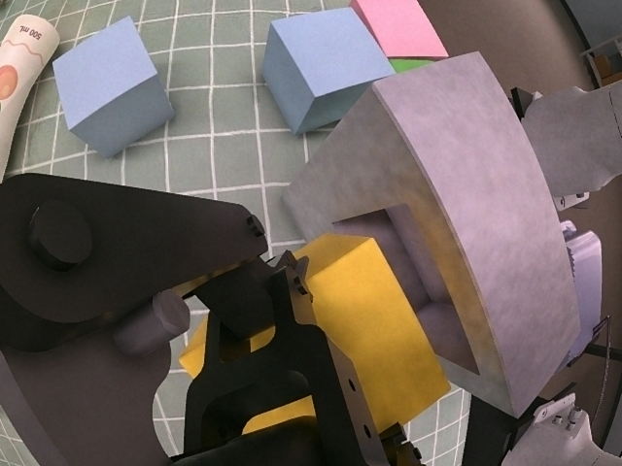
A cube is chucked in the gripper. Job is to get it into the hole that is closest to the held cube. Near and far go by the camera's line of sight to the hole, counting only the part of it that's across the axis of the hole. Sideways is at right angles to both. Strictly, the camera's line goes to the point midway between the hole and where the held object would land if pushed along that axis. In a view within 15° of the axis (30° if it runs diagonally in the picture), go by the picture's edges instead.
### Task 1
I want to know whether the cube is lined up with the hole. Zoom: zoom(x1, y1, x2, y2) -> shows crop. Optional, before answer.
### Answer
zoom(310, 176, 600, 466)
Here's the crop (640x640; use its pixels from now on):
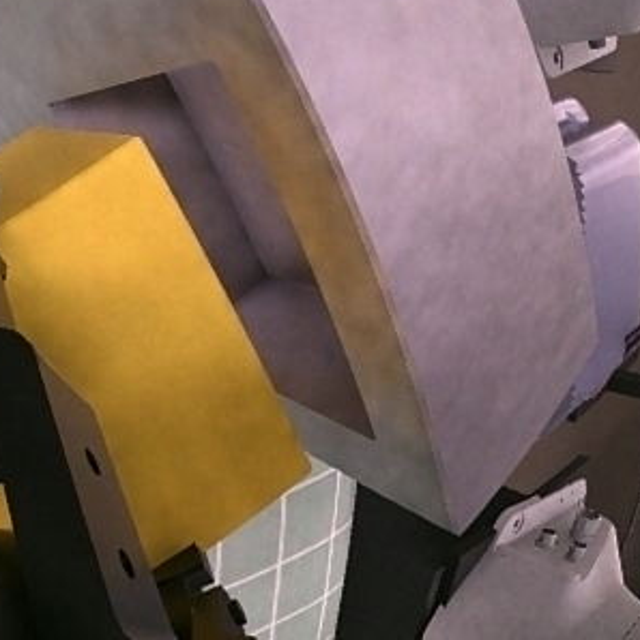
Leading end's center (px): (161, 277)
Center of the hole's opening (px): (193, 249)
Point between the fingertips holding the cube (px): (47, 363)
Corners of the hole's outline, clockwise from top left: (47, 103), (213, 58), (381, 444), (182, 345)
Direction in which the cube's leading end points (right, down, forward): [0.84, -0.53, 0.12]
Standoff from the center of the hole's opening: 6.6 mm
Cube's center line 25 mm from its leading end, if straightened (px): (59, 349)
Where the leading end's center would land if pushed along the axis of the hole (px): (186, 258)
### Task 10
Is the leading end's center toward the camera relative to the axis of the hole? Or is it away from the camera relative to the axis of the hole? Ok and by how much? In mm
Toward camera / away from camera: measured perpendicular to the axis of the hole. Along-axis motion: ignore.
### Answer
Away, 6.6 mm
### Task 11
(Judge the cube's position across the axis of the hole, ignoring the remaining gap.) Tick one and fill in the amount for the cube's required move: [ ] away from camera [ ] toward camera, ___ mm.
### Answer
Toward camera, 6.6 mm
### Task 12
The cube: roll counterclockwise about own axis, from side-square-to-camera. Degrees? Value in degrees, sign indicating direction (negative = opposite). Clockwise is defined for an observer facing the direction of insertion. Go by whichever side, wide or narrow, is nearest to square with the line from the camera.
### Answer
-24.7
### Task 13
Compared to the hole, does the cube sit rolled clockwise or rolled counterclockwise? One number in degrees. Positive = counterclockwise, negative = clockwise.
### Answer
-0.8
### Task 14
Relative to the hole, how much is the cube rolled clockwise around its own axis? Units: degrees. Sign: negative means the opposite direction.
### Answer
0.8
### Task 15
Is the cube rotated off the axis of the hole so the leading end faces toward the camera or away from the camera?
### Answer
Toward
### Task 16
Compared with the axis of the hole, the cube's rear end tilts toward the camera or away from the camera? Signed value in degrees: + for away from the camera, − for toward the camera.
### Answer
6.2
